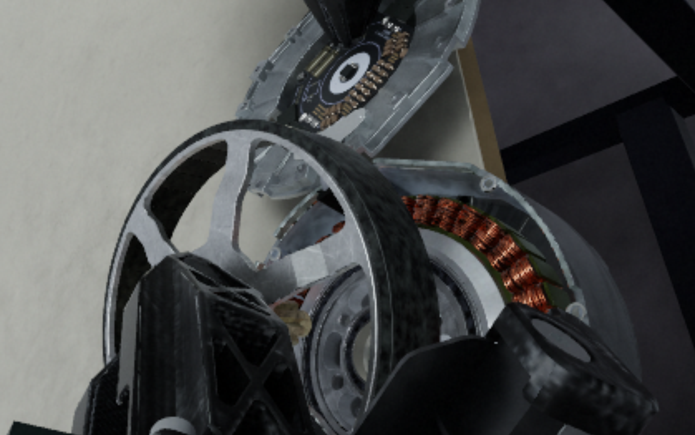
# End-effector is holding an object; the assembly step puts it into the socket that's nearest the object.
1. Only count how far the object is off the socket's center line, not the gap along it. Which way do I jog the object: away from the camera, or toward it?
toward

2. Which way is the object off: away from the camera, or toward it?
away

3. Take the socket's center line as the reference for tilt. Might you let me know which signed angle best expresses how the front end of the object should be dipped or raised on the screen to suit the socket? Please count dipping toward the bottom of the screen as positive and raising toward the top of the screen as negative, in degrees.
+11°
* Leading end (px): (301, 323)
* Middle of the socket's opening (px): (379, 351)
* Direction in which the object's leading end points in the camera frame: [0.76, 0.18, 0.63]
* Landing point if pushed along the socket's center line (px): (344, 338)
